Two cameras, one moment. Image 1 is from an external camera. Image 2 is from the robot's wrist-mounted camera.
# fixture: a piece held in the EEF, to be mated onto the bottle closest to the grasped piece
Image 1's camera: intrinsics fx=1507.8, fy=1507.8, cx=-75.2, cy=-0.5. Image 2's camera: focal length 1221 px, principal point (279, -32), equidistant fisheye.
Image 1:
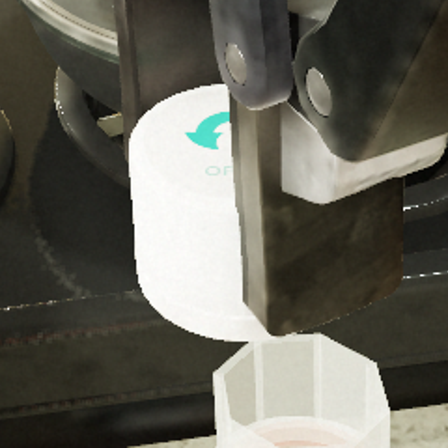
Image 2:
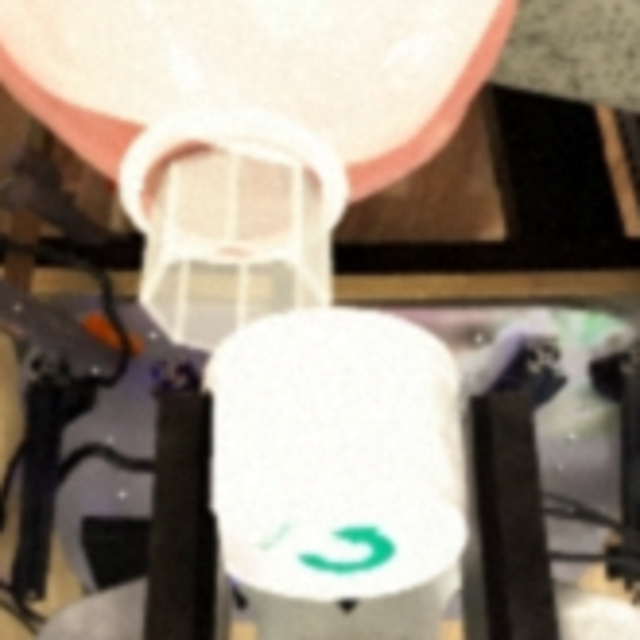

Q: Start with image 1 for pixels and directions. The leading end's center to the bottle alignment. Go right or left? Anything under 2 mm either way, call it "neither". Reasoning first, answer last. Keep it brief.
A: Leading end at (241, 268), bottle at (299, 391)
Gap along the axis ≈ 14.4 mm
Pushed straight on, it lands at (244, 342)
Its miss has a component of 53.9 px left
Scale that way ≈ 6.97 px/mm
Offset = 53.9 / 6.97 = 7.7 mm
Answer: Right
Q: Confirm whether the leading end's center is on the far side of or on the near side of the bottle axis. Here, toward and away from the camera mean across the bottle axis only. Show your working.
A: Image 1: leading end at (241, 268), bottle at (299, 391)
Image 2: leading end at (331, 383), bottle at (235, 302)
Let g be the gap along the axis, d the offset away from image 1's camera, and s the offset to the right in image 1
s ≈ -7.7 mm
In image 1 it looks 17.0 mm out along the axis: 0.71 g + 0.7 d + 0.02 s = 17.0
In image 2 it looks 12.1 mm across the axis (right is positive): 0.91 d - 0.42 s = 12.1
Solving: g = 14.6 mm, d = 9.7 mm
Answer: Far side
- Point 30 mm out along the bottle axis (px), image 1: (297, 227)
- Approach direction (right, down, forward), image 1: [0.13, 0.86, 0.49]
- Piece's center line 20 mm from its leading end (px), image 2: (332, 524)
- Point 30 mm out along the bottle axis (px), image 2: (225, 500)
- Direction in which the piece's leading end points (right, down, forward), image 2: [0.02, -0.57, 0.82]
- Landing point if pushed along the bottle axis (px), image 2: (330, 293)
